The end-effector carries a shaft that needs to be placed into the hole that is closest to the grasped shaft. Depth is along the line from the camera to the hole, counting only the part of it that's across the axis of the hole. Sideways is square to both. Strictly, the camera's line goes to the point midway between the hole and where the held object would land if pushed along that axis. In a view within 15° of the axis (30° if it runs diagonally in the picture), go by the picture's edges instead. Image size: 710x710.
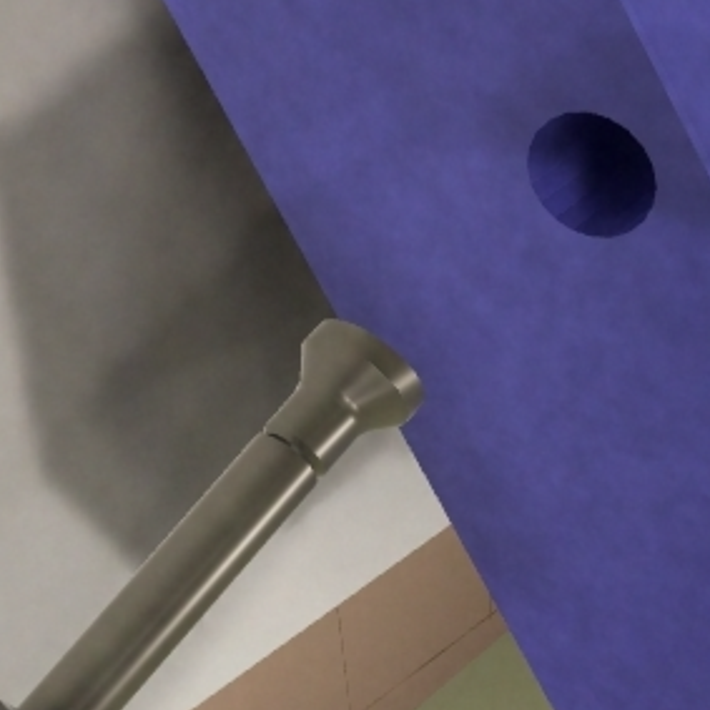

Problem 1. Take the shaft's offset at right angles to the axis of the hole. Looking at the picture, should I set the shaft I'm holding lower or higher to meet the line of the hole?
higher
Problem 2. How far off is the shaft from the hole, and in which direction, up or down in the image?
1.4 mm down
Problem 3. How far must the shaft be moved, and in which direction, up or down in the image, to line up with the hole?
1.4 mm up
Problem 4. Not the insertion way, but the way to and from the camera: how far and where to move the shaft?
5.0 mm closer to the camera
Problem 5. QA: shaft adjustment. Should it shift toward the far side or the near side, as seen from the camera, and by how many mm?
Near side, 5.0 mm
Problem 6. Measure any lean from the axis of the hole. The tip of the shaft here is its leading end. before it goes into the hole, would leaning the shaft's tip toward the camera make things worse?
yes
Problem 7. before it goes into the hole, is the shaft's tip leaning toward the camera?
yes
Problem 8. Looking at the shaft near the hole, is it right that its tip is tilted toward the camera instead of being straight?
Yes
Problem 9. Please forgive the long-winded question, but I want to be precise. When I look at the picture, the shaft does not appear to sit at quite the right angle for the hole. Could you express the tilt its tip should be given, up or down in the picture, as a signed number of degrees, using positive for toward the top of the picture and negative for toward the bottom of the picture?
-11°
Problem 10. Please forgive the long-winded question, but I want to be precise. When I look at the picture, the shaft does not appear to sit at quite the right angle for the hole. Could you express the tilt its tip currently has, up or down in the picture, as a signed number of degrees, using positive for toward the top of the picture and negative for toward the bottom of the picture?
+11°
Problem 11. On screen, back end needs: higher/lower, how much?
Higher, 11°
